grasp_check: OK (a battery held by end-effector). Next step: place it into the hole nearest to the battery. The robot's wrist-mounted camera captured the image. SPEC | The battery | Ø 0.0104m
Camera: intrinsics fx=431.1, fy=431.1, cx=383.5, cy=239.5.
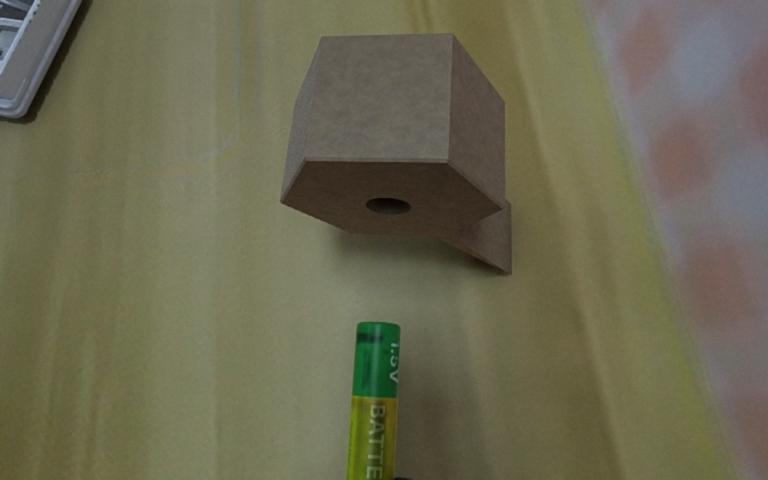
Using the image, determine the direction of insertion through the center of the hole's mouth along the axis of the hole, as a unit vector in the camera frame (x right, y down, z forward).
[0.08, -0.96, 0.28]
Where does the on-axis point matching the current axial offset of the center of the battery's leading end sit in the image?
(379, 322)
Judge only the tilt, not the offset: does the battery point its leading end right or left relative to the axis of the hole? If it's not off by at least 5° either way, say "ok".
ok
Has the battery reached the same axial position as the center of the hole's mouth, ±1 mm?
No
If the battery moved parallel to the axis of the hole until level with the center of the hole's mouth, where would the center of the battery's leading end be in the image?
(387, 210)
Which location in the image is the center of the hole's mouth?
(388, 206)
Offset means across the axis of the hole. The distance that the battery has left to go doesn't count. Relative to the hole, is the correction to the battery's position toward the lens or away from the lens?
Toward the lens
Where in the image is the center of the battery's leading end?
(378, 323)
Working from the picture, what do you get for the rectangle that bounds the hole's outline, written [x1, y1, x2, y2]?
[365, 197, 411, 214]
